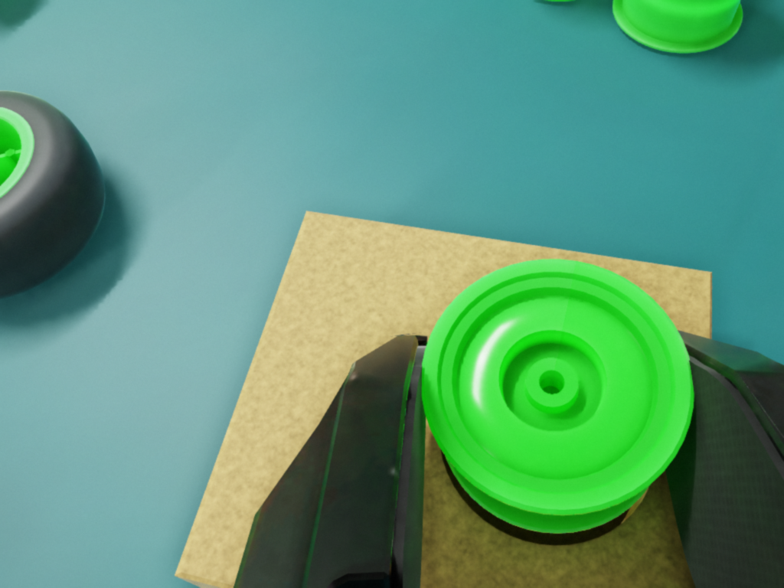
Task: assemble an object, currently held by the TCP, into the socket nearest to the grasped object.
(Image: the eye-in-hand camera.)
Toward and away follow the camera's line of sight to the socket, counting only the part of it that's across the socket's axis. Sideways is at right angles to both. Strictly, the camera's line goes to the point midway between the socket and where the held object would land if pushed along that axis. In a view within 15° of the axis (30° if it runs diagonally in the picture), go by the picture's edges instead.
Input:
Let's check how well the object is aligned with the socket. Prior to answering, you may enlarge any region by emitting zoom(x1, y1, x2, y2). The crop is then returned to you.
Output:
zoom(350, 218, 720, 588)
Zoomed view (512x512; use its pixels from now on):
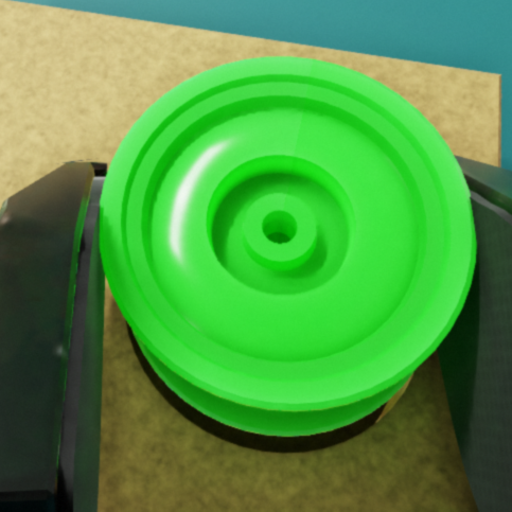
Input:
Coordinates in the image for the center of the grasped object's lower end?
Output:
(275, 276)
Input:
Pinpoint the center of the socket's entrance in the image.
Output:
(271, 298)
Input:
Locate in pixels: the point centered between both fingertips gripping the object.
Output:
(263, 175)
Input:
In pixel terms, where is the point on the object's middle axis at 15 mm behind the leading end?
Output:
(278, 235)
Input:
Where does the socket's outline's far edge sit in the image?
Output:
(316, 176)
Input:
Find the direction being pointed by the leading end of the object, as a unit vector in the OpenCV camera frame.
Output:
[0.18, 0.42, 0.89]
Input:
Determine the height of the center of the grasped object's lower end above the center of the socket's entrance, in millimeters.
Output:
7.5
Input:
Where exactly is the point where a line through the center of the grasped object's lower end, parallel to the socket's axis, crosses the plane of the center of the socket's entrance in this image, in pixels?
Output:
(267, 298)
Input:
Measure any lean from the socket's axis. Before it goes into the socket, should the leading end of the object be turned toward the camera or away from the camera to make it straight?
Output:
toward
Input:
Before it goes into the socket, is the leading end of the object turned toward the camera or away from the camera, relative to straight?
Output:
away
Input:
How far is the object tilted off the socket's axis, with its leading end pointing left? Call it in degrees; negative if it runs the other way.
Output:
-4
